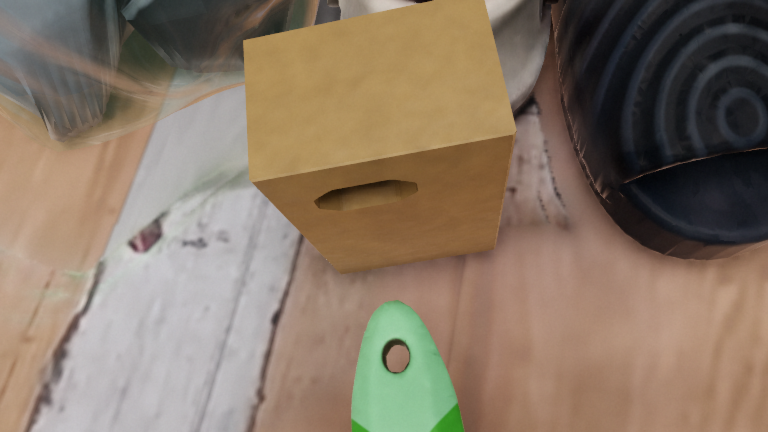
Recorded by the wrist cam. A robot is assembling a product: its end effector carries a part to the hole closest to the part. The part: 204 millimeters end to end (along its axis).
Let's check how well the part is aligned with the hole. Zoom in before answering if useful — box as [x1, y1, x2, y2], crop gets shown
[210, 82, 560, 432]
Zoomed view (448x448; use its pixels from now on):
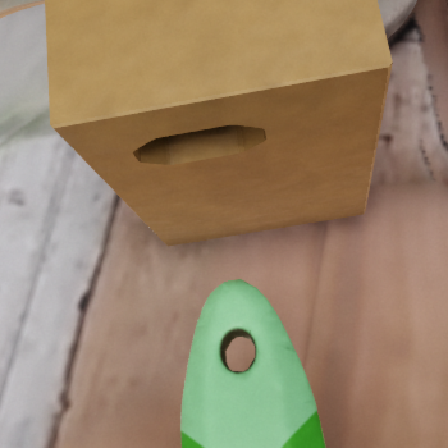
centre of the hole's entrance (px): x=200, y=146
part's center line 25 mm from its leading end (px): x=247, y=404
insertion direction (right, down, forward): [-0.13, -0.93, 0.35]
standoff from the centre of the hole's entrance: 30.7 mm
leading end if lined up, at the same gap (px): x=217, y=281
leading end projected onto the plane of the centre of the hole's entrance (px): x=214, y=149
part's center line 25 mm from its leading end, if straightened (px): x=248, y=405

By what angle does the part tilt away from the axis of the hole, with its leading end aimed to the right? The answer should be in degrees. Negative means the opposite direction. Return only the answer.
1

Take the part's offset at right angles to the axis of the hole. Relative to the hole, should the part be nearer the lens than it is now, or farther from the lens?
Nearer

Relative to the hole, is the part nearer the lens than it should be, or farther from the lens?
Farther

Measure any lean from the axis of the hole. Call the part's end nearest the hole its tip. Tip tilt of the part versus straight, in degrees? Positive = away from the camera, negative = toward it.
+9°

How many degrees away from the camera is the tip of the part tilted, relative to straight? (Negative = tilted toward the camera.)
9°
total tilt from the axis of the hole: 9 degrees
